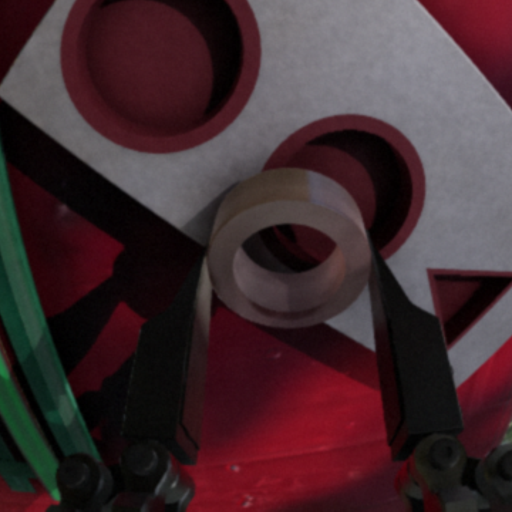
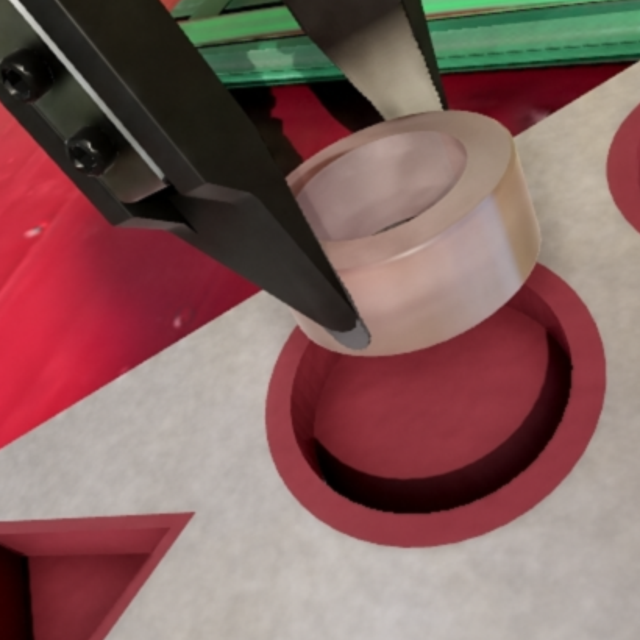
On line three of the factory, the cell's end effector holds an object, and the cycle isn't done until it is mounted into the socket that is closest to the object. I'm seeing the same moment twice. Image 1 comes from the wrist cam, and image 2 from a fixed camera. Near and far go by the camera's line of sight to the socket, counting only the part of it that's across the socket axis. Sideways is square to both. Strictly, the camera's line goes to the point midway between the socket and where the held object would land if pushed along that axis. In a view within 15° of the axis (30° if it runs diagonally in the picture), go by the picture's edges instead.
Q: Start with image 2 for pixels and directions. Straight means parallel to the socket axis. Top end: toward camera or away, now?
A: away
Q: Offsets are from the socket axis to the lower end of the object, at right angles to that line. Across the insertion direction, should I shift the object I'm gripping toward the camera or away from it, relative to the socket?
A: I should shift it toward the camera.
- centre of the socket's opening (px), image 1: [343, 202]
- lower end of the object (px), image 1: [288, 234]
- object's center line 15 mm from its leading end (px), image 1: [289, 267]
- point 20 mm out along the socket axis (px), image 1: [364, 233]
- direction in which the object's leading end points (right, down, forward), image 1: [-0.02, -0.44, 0.90]
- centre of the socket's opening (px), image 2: [421, 373]
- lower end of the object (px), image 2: [411, 264]
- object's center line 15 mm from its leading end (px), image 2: [380, 191]
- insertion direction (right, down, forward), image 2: [0.37, 0.64, 0.67]
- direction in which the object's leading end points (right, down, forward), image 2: [0.39, 0.76, 0.52]
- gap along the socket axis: 0.5 cm
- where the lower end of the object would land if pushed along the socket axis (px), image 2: [419, 282]
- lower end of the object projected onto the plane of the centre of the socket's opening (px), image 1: [286, 227]
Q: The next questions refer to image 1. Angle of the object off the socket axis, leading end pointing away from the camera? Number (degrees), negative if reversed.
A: -1
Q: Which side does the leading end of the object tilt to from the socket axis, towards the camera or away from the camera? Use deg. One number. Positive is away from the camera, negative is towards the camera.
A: -1
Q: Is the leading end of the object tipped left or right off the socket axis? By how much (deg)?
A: right, 11°
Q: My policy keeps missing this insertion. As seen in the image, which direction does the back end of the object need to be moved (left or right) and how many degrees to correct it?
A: Right, 11 degrees
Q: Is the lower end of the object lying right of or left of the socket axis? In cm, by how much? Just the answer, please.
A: left, 1.8 cm
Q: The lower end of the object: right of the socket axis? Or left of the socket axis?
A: left
